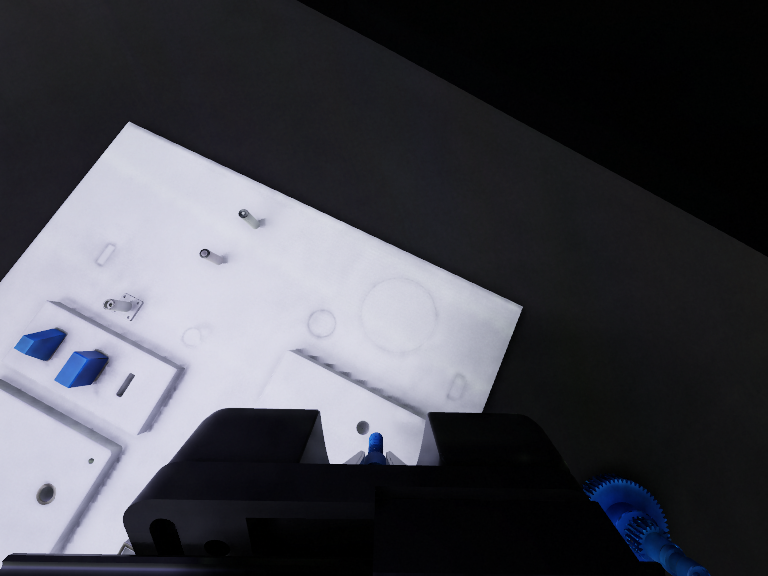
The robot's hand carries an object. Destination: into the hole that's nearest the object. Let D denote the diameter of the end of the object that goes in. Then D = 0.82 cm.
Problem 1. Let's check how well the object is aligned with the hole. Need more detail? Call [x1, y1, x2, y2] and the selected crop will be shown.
[330, 380, 430, 480]
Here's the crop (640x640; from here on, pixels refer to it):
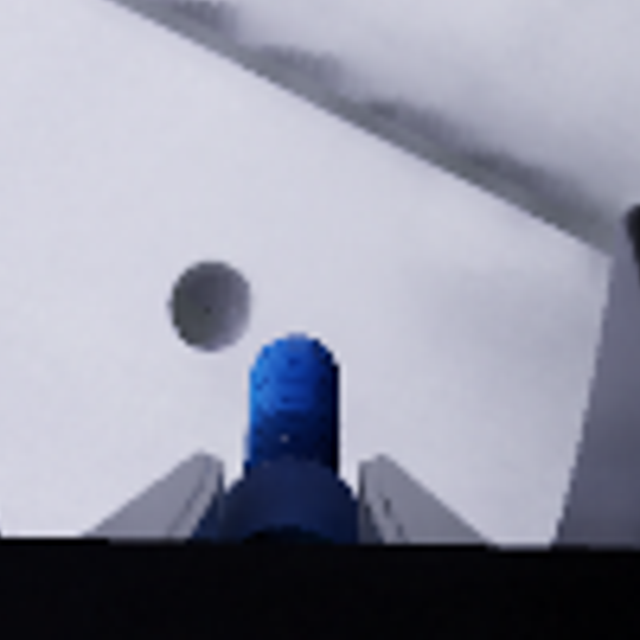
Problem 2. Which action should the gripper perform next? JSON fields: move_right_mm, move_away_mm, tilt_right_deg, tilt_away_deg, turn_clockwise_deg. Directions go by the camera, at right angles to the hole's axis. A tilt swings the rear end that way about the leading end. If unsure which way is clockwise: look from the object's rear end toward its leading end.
{"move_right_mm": -8.8, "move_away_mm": 4.4, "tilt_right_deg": 0, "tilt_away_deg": -16, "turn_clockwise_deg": 0}
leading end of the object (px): (294, 372)
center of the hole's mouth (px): (211, 306)
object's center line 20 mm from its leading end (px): (288, 528)
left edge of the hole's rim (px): (170, 302)
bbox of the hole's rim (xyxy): [170, 261, 252, 350]
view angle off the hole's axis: 16 degrees
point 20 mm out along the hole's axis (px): (201, 368)
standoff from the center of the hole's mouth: 33 mm
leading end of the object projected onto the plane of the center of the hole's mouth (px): (295, 269)
